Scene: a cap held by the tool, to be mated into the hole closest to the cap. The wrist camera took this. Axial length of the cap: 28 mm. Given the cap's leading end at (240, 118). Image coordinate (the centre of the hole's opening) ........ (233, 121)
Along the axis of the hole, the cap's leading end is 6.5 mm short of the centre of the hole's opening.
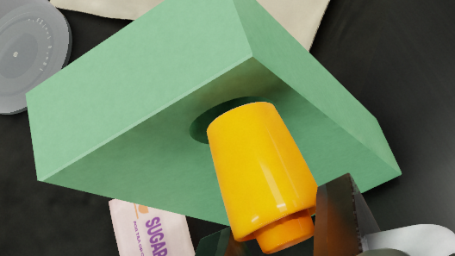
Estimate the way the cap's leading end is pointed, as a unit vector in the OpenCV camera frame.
[-0.35, -0.88, 0.32]
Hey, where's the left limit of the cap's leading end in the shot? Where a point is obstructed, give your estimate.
(205, 131)
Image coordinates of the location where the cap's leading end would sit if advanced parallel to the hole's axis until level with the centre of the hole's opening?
(231, 92)
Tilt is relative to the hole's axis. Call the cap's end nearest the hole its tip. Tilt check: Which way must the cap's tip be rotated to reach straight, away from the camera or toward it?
The tip must be rotated 8° away from the camera.
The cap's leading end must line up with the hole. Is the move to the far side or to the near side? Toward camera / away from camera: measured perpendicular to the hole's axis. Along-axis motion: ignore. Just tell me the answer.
Far side
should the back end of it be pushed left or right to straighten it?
left
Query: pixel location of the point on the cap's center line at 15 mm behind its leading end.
(266, 184)
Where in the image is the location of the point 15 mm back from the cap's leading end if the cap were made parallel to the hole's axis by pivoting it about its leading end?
(262, 183)
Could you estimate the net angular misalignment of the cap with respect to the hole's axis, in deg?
8
